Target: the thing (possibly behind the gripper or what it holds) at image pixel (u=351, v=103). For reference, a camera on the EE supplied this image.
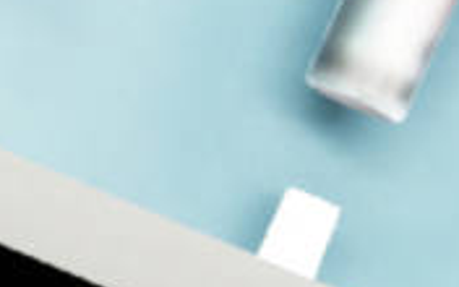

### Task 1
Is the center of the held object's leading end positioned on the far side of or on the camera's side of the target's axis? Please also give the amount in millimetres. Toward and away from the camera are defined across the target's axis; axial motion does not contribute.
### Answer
Hard to tell from this view: probably between 6 mm to the camera's side and 8 mm to the far side. I'd look again from closer, or from another side.
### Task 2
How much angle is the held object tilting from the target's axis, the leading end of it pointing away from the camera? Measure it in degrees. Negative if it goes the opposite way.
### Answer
2
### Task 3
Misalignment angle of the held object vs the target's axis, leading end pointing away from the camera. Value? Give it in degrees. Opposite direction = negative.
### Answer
2
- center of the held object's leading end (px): [314, 198]
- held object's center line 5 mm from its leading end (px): [295, 242]
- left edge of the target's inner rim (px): [310, 84]
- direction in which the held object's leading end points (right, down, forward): [0.38, -0.92, -0.09]
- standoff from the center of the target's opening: 10 mm
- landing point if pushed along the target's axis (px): [356, 107]
